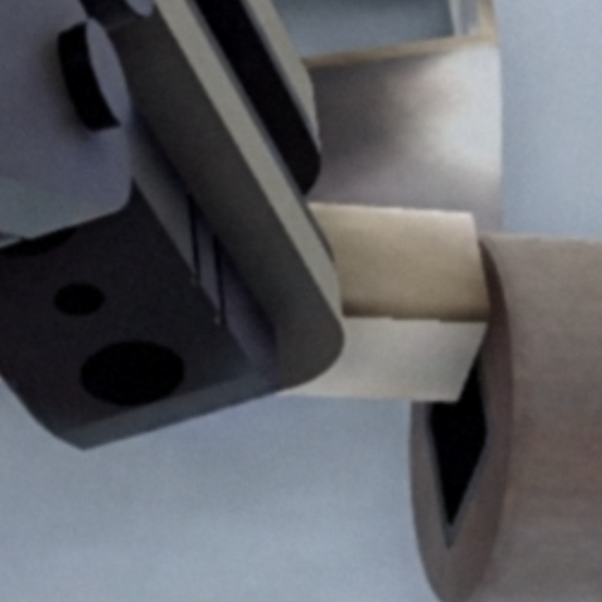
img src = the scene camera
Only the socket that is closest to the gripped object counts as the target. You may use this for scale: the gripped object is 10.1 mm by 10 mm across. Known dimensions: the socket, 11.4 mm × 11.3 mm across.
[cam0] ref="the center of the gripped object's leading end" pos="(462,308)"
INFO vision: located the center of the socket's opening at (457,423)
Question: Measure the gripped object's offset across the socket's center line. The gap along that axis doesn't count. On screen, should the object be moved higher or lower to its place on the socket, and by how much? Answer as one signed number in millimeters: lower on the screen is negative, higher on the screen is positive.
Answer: -8.2 mm
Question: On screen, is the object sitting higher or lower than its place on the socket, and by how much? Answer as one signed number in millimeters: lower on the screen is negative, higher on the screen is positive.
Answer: +8.2 mm
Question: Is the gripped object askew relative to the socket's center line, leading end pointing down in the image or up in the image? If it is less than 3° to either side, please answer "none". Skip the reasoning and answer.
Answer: none
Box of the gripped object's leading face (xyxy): [435, 207, 491, 407]
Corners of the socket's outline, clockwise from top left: (465,312), (488,435), (449,533), (428,413)
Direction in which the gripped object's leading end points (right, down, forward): [0.98, 0.01, 0.22]
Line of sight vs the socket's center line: 74°
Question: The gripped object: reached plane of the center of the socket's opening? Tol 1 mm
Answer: Yes
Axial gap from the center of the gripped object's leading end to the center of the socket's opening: 0.4 mm
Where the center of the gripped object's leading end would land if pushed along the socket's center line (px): (468,308)
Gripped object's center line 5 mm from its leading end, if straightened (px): (395,305)
